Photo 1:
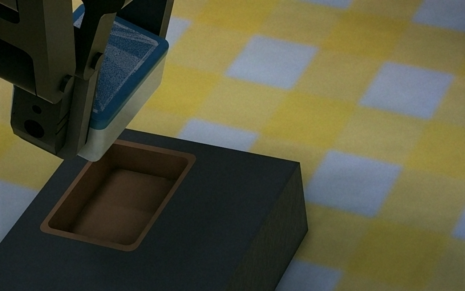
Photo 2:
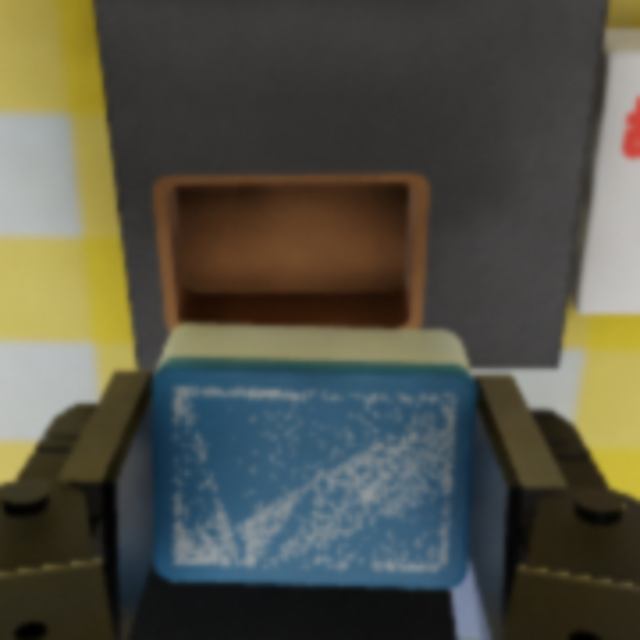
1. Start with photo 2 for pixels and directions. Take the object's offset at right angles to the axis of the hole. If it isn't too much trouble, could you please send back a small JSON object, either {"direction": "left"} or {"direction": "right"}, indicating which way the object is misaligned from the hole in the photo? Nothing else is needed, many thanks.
{"direction": "right"}
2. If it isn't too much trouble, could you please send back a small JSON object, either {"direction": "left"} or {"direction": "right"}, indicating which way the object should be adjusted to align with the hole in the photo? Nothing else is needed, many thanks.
{"direction": "left"}
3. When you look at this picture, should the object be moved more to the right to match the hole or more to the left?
left
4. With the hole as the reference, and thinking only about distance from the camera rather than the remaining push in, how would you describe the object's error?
Further from the camera than the target
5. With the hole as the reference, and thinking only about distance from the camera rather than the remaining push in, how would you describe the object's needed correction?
Closer to the camera
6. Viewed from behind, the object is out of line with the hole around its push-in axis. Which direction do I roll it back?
Counterclockwise
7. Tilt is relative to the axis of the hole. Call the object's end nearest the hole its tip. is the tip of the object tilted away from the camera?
yes
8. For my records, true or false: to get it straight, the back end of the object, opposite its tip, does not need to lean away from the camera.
False
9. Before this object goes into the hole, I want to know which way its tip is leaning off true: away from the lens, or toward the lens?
Away from the lens
